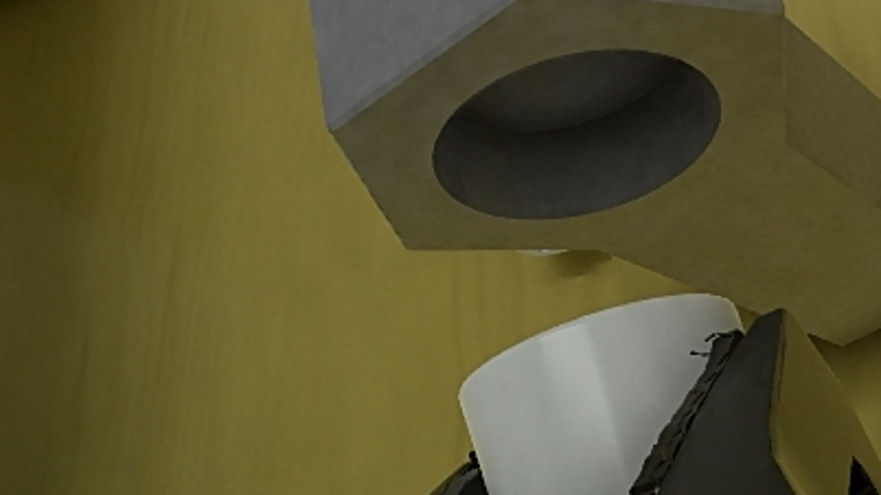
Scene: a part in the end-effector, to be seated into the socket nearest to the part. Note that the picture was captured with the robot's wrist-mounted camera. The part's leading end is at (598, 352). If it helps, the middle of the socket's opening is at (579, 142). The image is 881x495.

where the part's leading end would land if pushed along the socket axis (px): (557, 179)
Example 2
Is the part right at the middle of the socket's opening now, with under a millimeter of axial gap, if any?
no
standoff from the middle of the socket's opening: 18.3 mm
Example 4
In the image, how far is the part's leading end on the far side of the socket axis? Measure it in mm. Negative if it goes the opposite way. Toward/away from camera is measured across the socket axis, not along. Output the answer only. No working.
+5.3
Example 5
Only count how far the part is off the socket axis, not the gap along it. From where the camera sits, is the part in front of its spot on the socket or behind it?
behind
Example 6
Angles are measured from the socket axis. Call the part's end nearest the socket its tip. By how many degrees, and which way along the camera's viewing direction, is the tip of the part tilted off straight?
8° toward the camera
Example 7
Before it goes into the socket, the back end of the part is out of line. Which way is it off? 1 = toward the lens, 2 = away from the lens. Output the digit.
2
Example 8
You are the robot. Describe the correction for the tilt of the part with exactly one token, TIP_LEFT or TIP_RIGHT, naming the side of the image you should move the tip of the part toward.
TIP_RIGHT
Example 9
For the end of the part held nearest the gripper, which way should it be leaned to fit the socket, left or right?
left
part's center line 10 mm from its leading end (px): (634, 460)
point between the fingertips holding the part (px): (646, 439)
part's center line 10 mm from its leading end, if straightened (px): (624, 459)
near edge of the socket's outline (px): (560, 55)
